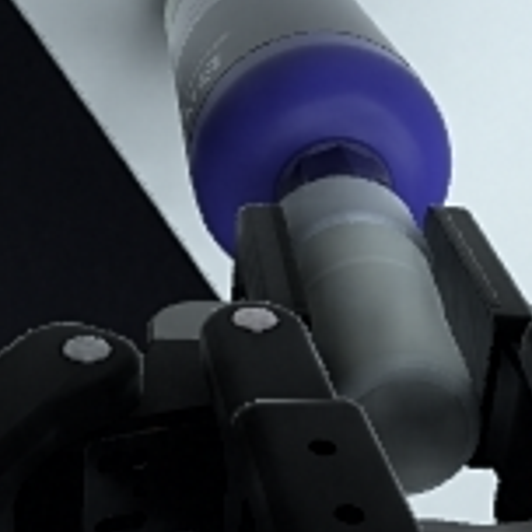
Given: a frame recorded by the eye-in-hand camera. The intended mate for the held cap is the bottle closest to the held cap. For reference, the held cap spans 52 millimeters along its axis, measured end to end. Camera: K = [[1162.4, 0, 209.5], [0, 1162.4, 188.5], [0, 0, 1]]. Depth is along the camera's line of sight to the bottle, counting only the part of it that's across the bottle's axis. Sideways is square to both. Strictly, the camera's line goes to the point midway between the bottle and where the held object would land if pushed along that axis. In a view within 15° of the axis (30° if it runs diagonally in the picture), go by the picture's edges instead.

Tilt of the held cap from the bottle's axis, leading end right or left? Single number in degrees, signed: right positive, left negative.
1
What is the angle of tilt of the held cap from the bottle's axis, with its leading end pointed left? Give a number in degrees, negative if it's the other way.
-1
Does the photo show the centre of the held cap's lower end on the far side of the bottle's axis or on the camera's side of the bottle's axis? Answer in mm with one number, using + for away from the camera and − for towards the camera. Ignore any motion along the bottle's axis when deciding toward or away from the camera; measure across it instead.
-4.1
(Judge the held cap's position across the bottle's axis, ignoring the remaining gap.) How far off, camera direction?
4.1 mm too close to the camera.
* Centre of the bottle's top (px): (345, 221)
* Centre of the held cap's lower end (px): (337, 250)
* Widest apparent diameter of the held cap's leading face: 162 px
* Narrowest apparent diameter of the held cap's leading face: 144 px
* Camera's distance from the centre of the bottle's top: 19.9 cm
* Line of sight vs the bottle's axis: 26°
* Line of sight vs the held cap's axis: 26°
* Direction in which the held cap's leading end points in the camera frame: [-0.05, -0.37, 0.93]
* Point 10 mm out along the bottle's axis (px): (356, 246)
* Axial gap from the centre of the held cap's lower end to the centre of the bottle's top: 16.6 mm
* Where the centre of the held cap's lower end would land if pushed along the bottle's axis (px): (320, 207)
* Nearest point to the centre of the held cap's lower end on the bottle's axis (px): (364, 263)
